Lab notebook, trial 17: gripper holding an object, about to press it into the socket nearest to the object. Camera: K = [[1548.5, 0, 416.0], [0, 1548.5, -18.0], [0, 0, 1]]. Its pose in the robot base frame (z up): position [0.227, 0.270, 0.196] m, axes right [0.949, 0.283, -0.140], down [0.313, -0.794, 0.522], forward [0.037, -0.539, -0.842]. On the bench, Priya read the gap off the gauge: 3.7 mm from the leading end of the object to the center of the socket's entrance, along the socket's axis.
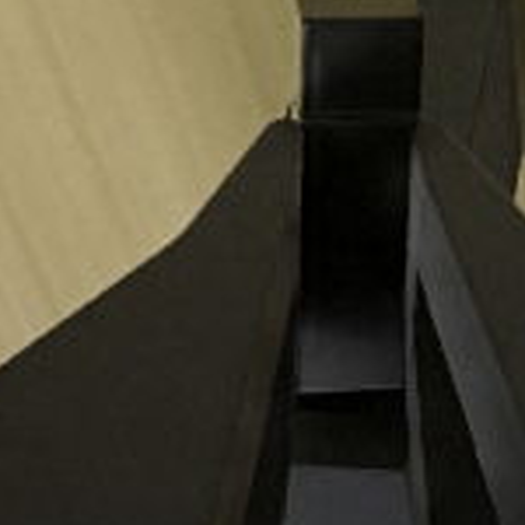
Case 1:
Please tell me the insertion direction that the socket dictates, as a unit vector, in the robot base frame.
[0.37, -0.93, 0.00]
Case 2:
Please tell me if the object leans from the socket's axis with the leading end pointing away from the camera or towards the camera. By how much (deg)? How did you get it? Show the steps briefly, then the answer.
Leading end at (347, 369)
30 mm back along its center line: (355, 89)
If it were straight, that would be at (309, 126)
The difference has a component of 37.0 px away from the camera
At about 6.32 px/mm, that's 37.0 / 6.32 = 5.9 mm
Its rear end leans asin(5.9 / 30) = 11° that way, so its leading end points towards the camera
=> towards, 11°
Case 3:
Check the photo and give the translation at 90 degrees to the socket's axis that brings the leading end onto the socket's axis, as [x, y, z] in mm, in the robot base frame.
[-4.7, -1.9, -2.2]
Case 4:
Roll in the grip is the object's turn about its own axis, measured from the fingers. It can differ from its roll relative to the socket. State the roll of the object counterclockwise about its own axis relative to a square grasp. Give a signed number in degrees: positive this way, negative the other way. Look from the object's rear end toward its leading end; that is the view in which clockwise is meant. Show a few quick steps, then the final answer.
Across its leading end, its midline runs from (291, 372) to (403, 366)
Square in the fingers, that would run from (290, 369) to (403, 369)
So it's rolled about 6° counterclockwise
=> 6
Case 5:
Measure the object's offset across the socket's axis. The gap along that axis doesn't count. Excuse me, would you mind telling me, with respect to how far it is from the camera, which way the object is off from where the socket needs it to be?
Too near the camera
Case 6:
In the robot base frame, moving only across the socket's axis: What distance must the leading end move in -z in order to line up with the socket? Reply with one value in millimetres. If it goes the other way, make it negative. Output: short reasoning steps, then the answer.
Move right ≈ -4.1 mm, along [0.88, 0.35, -0.30]
Move away from the camera ≈ 3.7 mm, along [-0.28, -0.11, -0.95]
z: -4.1 × -0.3 + 3.7 × -0.95 = -2.3 mm
=> 2.3
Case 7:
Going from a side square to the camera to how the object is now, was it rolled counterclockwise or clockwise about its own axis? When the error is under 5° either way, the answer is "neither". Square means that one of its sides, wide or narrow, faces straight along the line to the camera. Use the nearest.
counterclockwise
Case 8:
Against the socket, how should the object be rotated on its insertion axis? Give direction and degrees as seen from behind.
Clockwise 18°
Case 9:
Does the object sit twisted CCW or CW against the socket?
It sits twisted 18° CCW.
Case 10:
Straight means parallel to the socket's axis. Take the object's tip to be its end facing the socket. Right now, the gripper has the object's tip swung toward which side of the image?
Left
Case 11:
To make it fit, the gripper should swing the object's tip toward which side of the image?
Right
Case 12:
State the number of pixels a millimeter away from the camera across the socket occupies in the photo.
7.0
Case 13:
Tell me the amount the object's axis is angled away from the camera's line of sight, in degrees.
58°
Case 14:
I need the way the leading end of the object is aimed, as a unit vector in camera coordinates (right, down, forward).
[-0.04, 0.95, 0.32]
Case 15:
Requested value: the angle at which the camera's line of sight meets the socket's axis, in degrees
45°
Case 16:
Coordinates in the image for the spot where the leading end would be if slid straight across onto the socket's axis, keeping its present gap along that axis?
(302, 351)
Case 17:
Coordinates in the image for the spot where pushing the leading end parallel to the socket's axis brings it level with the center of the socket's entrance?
(351, 396)
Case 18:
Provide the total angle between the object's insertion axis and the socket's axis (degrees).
15°
